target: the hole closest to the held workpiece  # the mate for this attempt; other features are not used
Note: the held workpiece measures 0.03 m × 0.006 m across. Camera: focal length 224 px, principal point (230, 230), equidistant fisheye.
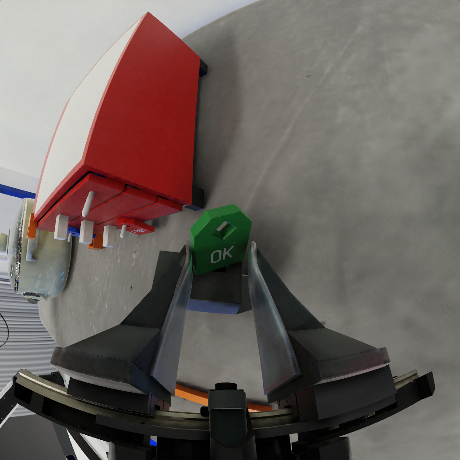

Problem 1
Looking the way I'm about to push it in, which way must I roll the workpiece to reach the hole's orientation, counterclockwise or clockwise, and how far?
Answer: Clockwise, 28°.
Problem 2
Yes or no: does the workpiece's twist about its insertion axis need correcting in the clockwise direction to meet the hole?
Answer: Yes
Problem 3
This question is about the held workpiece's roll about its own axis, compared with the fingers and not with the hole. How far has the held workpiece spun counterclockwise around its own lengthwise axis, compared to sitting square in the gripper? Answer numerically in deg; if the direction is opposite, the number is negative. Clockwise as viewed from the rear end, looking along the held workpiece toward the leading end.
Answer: 24
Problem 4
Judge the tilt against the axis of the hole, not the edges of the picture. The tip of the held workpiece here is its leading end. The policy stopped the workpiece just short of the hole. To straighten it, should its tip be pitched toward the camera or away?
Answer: Its tip should be pitched away from the camera.
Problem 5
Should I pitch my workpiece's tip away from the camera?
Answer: Yes.
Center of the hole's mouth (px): (200, 264)
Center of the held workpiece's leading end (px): (218, 263)
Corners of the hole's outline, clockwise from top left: (176, 257), (226, 261), (226, 272), (174, 267)
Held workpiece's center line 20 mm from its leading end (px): (220, 240)
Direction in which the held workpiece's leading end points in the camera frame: [-0.08, 0.70, 0.71]
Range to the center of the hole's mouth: 13.4 cm
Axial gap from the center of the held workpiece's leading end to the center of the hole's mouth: 5.3 mm
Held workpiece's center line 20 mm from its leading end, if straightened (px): (220, 247)
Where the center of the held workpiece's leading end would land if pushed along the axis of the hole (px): (218, 267)
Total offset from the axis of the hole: 10.8 mm
